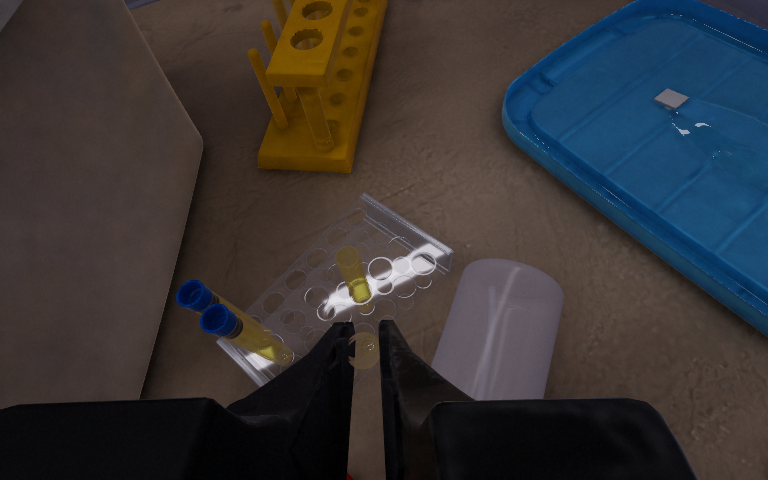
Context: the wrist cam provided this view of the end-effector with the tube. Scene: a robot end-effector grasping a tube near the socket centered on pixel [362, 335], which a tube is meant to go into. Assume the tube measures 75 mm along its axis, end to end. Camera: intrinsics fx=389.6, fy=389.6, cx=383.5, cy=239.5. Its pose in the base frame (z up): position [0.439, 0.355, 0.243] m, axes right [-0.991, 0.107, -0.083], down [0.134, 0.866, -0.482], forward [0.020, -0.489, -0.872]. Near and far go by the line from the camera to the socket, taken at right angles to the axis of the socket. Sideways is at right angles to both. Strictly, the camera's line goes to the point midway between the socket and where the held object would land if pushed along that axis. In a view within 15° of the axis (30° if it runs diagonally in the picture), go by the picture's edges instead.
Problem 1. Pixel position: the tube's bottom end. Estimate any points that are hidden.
(370, 345)
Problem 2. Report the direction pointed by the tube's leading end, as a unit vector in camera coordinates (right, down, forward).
[0.00, 0.24, 0.97]
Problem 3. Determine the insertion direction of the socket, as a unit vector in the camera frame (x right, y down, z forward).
[0.08, 0.48, 0.87]
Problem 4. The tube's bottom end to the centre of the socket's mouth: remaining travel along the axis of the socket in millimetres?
11.1 mm
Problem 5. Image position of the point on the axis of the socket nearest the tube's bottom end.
(359, 329)
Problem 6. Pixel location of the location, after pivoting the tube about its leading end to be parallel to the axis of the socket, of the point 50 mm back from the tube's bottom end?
(356, 315)
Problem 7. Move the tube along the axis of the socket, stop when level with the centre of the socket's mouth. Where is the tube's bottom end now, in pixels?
(372, 350)
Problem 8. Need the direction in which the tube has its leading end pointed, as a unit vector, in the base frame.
[0.06, -0.27, -0.96]
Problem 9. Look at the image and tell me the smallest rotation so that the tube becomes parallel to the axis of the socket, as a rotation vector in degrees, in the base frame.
[15, 3, 0]
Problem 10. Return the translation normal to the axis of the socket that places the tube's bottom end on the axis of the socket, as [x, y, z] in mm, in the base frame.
[4.6, -9.1, 0.0]
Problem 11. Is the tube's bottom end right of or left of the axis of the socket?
right
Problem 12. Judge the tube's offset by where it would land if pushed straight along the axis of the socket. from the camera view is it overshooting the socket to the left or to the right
to the right
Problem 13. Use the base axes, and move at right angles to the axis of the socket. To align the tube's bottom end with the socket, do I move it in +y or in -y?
-y
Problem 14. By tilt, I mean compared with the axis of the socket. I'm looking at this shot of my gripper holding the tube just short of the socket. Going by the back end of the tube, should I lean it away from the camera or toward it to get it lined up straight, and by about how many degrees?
Away from the camera, 16°
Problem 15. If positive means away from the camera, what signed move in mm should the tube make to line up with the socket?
+10.1 mm
